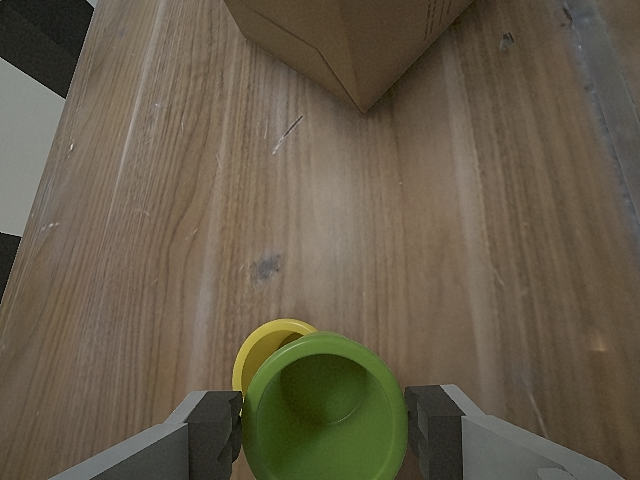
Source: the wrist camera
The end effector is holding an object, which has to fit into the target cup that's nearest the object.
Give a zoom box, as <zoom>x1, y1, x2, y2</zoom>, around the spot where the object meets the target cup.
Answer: <zoom>200, 200, 480, 480</zoom>
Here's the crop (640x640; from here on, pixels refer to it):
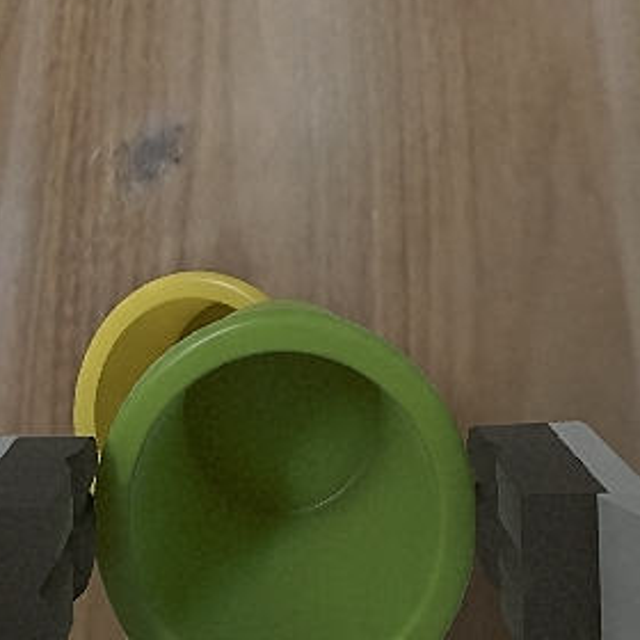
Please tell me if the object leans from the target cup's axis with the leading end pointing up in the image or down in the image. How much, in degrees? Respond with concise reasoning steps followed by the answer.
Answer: Leading end at (282, 404)
30 mm back along its center line: (283, 489)
If it were straight, that would be at (231, 452)
The difference has a component of 35.8 px down in the image
At about 7.92 px/mm, that's 35.8 / 7.92 = 4.5 mm
Its tail end leans asin(4.5 / 30) = 9° that way, so its leading end points up in the image
Answer: 9° up
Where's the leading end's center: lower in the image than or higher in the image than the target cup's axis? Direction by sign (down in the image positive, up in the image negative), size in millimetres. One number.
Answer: -3.6
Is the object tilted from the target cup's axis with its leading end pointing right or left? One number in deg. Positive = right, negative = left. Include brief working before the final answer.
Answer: Leading end at (282, 404)
30 mm back along its center line: (283, 489)
If it were straight, that would be at (231, 452)
The difference has a component of 49.9 px right
At about 6.76 px/mm, that's 49.9 / 6.76 = 7.4 mm
Its tail end leans asin(7.4 / 30) = 14° that way, so its leading end points left
Answer: -14
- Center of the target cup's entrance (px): (189, 411)
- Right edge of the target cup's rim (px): (295, 418)
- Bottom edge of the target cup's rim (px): (185, 536)
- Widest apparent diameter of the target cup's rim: 239 px
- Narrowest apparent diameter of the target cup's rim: 200 px
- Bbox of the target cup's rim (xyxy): [92, 297, 294, 536]
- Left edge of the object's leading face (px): (179, 408)
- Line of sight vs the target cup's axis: 25°
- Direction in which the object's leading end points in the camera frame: [0.01, 0.11, 0.99]
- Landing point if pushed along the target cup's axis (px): (289, 397)
